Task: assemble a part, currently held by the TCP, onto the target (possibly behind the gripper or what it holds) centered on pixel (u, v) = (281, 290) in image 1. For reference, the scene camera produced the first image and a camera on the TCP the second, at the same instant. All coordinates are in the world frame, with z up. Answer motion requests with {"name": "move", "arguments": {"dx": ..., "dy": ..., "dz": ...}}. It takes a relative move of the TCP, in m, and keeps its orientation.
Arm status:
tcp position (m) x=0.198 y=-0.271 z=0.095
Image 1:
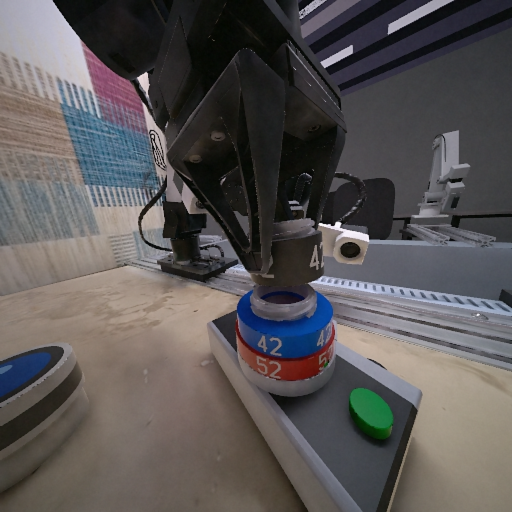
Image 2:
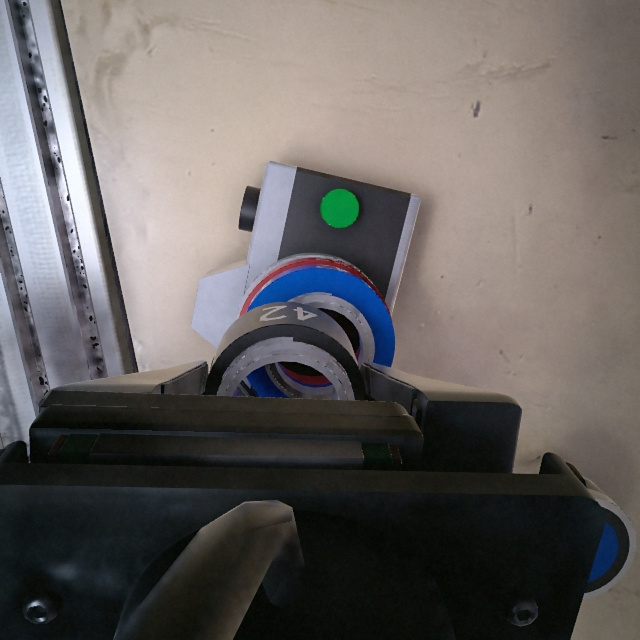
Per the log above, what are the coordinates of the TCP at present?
x=0.198 y=-0.271 z=0.095
